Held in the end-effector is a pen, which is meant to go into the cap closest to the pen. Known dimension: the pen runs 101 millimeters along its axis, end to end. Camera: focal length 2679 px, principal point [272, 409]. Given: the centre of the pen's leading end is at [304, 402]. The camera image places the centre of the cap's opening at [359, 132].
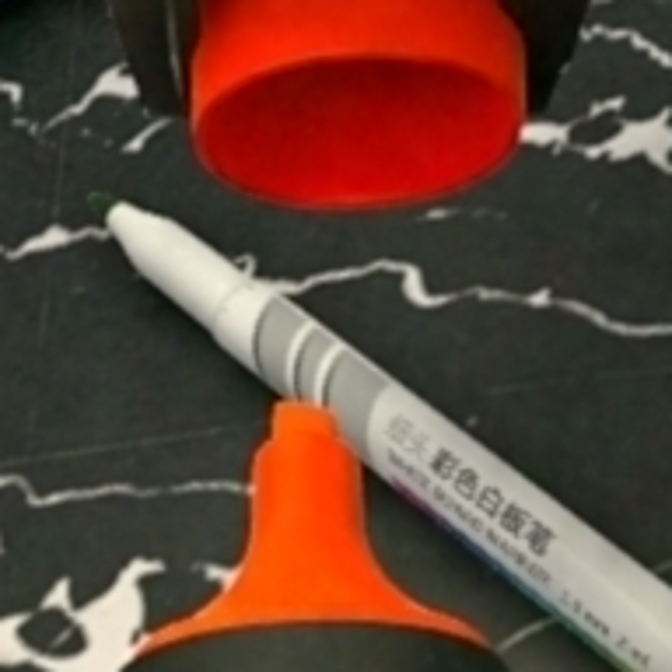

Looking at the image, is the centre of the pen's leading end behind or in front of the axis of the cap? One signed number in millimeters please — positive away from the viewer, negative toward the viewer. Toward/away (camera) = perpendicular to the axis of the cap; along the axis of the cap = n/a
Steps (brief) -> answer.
Leading end at [304, 402], cap at [359, 132]
Gap along the axis ≈ 27.4 mm
Pushed straight in, it lands at [305, 153]
Its miss has a component of 20.2 px away from the viewer
Scale that way ≈ 9.22 px/mm
Offset = 20.2 / 9.22 = 2.2 mm
Answer: 2.2
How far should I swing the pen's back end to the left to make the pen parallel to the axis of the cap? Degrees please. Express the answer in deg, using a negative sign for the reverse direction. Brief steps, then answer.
Leading end at [304, 402]
20 mm back along its center line: [308, 612]
If it were straight, that would be at [304, 614]
The difference has a component of 4.3 px to the right
At about 14.42 px/mm, that's 4.3 / 14.42 = 0.3 mm
Its back end leans asin(0.3 / 20) = 1° that way, so its leading end points to the left
Answer: 1
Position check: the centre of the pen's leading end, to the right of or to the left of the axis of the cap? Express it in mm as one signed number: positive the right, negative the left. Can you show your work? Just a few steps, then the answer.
Leading end at [304, 402], cap at [359, 132]
Gap along the axis ≈ 27.4 mm
Pushed straight in, it lands at [305, 153]
Its miss has a component of 53.7 px to the left
Scale that way ≈ 12.35 px/mm
Offset = 53.7 / 12.35 = 4.3 mm
Answer: -4.3
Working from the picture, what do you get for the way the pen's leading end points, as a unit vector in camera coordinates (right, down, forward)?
[0.00, -0.73, 0.68]
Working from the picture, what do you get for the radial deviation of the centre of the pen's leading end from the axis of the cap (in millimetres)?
4.9 mm
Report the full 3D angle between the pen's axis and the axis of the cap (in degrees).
1 degree
